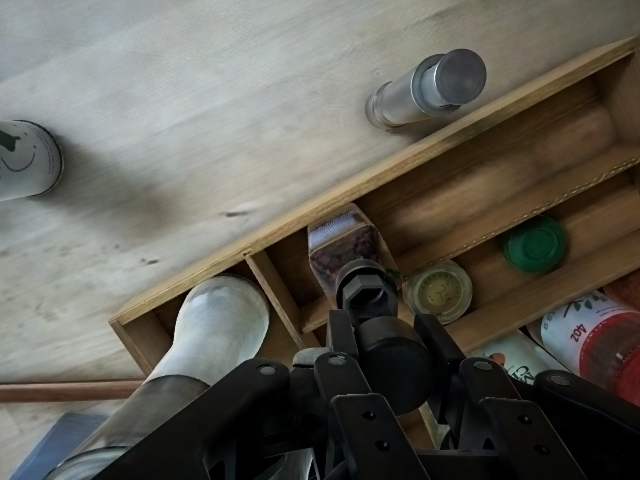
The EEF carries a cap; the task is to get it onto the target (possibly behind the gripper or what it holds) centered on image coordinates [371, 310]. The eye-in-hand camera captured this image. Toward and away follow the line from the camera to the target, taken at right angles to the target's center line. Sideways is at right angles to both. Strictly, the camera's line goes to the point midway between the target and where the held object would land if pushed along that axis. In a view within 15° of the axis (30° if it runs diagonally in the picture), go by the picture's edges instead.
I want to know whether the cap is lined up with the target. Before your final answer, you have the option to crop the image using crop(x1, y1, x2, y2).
crop(280, 290, 430, 440)
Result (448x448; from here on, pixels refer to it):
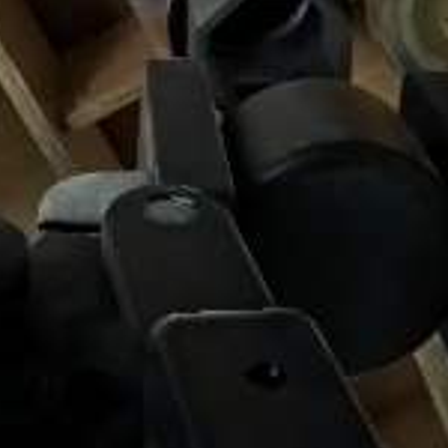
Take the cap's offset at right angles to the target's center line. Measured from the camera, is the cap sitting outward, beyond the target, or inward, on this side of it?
Outward
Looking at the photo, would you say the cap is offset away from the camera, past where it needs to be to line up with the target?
Yes
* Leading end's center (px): (310, 185)
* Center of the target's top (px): (274, 59)
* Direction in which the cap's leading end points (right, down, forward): [-0.04, -0.22, 0.97]
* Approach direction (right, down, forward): [-0.04, -0.21, 0.98]
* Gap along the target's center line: 22.7 mm
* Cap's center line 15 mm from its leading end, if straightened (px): (334, 249)
